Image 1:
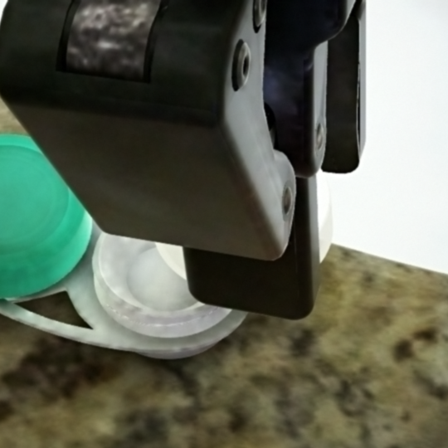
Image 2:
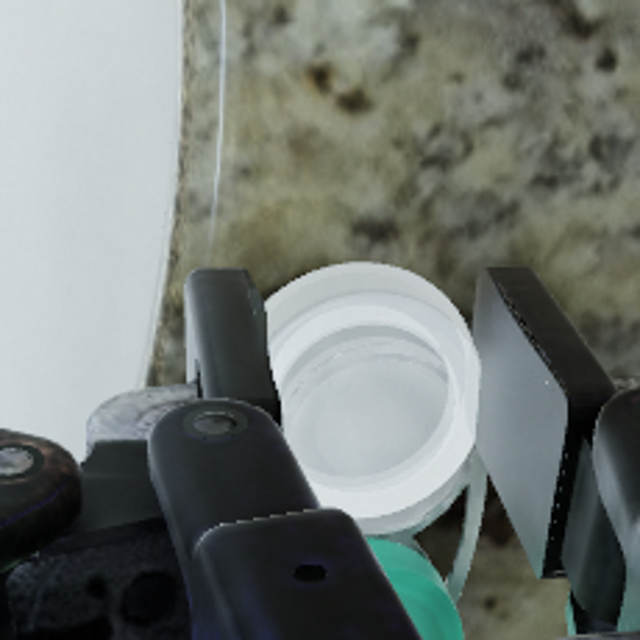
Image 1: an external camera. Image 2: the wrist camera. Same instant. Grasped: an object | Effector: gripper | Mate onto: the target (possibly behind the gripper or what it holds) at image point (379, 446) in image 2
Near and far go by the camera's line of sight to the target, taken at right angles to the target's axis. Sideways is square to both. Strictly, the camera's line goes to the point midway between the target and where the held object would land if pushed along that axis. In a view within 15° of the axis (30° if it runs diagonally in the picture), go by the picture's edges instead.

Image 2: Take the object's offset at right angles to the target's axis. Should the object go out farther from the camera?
Yes
